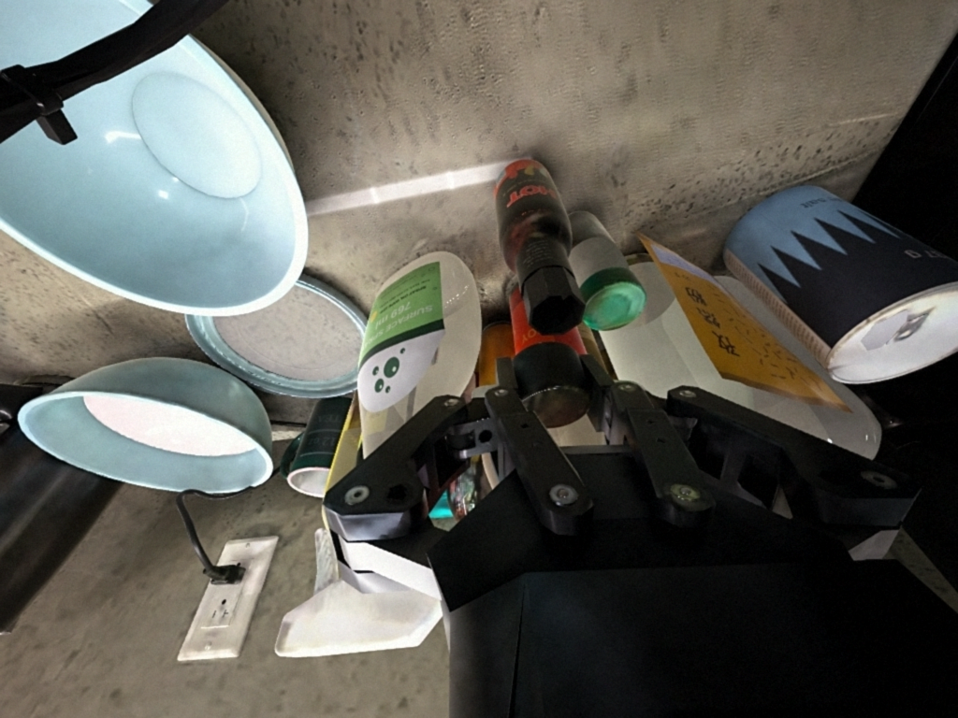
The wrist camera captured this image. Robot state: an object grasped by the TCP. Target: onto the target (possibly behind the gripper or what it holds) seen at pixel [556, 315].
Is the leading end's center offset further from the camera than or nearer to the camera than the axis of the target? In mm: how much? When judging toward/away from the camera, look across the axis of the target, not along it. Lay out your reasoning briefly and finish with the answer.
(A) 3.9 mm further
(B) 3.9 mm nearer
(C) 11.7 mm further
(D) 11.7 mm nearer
Leading end at (543, 366), target at (556, 315)
Gap along the axis ≈ 20.1 mm
Pushed straight on, it lands at (537, 337)
Its miss has a component of 16.6 px further from the camera
Scale that way ≈ 1.42 px/mm
Offset = 16.6 / 1.42 = 11.7 mm
=> C
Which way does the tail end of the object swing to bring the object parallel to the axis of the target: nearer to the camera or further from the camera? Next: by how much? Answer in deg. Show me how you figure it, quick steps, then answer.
If it were straight, the object would be seen about 50° from end-on
It's seen about 50° from end-on
Its tail end leans 50 - 50 = 0°
=> 0°
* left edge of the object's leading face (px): (509, 374)
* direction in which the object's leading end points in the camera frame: [-0.04, -0.74, 0.68]
